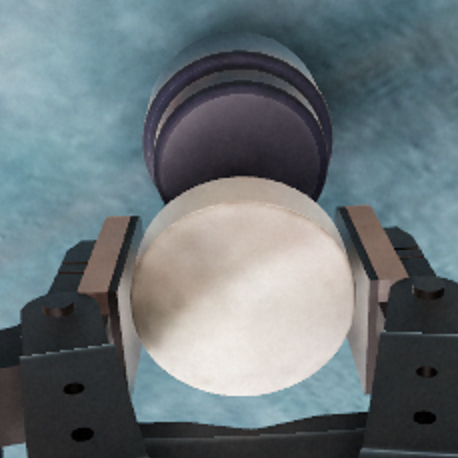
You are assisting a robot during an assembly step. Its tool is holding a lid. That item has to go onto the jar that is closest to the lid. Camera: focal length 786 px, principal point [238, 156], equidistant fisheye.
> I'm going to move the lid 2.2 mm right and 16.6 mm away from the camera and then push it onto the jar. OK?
No. That move goes the wrong way. Tilt the lid's rear end 2.8° away from the camera, pivoting on its leading end. Shift the lid 2.2 mm right and 16.6 mm toward the camera. Then push it straight on.
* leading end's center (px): [241, 273]
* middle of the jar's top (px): [241, 169]
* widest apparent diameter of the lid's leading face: 210 px
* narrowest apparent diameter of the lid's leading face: 184 px
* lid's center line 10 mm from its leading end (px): [243, 300]
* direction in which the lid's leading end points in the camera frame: [-0.03, -0.34, 0.94]
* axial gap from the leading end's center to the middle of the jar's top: 11.1 mm
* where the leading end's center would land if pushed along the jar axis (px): [238, 245]
